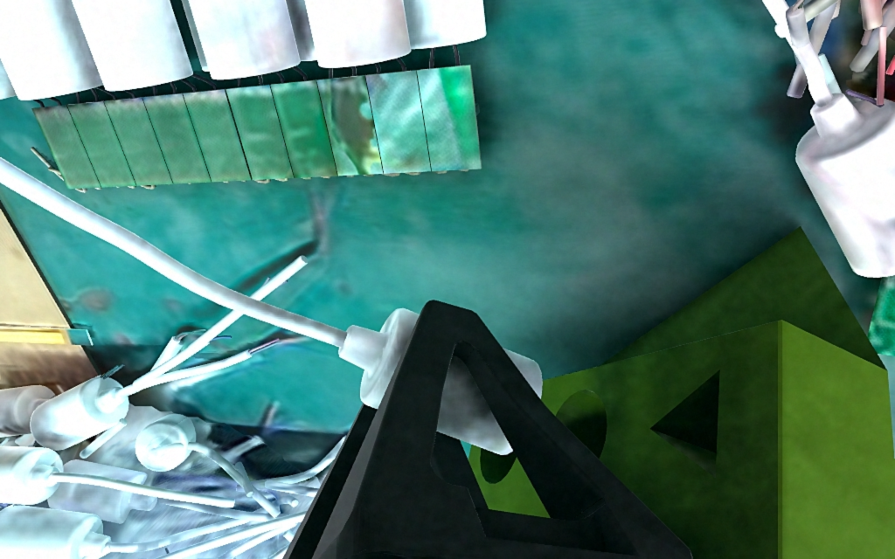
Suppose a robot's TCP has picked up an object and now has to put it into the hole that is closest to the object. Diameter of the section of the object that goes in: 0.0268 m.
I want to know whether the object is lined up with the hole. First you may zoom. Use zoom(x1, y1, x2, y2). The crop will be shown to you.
zoom(150, 19, 690, 559)
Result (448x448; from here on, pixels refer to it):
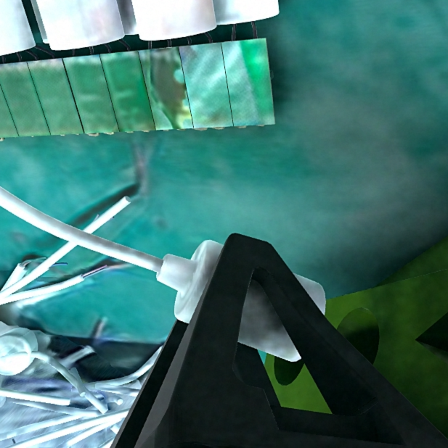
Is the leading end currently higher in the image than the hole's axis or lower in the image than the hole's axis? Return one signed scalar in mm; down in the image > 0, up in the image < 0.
-2.3
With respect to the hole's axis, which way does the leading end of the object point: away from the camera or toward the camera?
toward
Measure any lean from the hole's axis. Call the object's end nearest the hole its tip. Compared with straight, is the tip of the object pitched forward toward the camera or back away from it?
The tip is pitched forward toward the camera.
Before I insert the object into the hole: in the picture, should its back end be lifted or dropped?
Dropped
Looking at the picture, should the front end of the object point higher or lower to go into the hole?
higher
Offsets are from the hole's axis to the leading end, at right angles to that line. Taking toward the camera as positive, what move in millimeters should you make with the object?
-3.2 mm
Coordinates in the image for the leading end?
(303, 321)
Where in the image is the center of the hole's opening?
(353, 346)
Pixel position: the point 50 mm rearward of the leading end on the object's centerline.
(162, 266)
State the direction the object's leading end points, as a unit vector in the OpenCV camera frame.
[0.89, 0.39, 0.25]
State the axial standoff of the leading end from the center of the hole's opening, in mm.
22.9 mm
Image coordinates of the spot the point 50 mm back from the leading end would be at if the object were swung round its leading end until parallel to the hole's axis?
(162, 271)
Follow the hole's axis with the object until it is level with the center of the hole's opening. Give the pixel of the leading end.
(360, 341)
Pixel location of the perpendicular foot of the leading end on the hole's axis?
(297, 326)
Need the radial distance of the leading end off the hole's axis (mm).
4.0 mm
